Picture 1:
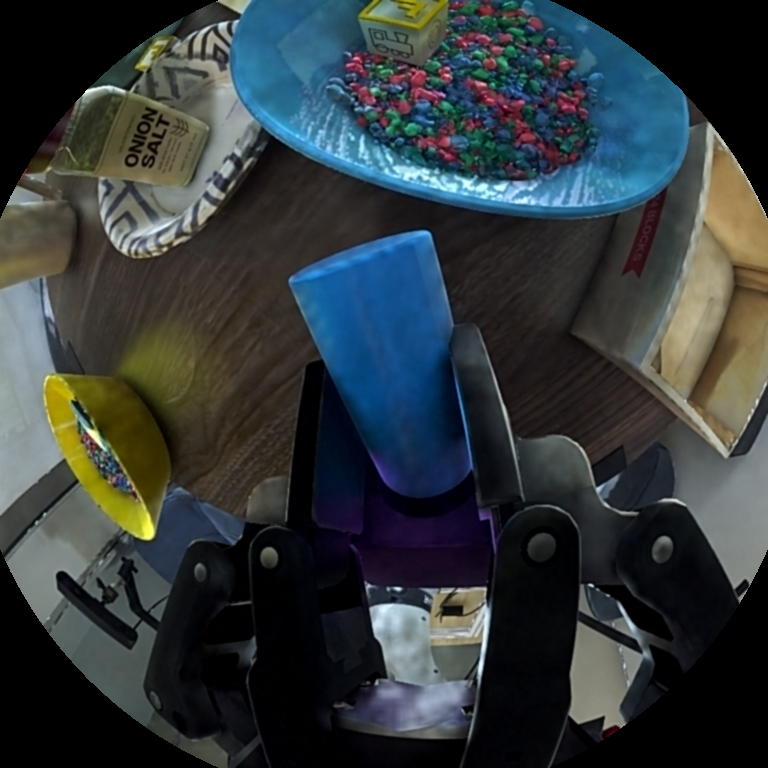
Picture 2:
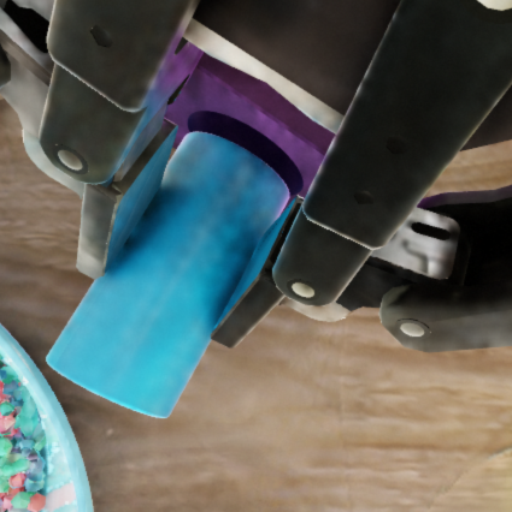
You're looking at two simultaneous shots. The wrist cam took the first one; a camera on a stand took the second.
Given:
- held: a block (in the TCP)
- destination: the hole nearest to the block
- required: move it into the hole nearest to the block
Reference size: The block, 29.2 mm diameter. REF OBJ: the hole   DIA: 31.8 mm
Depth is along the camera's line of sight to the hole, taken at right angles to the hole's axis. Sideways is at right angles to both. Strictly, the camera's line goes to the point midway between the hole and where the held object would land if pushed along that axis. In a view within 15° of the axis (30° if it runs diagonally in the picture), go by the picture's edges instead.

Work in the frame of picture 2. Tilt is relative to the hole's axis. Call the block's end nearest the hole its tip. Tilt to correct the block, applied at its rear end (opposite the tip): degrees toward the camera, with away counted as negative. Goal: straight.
2.6°
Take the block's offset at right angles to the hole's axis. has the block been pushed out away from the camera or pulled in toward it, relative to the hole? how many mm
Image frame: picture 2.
pushed out away from the camera, 2.9 mm
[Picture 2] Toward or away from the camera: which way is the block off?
Away from the camera
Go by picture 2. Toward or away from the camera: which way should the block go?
Toward the camera
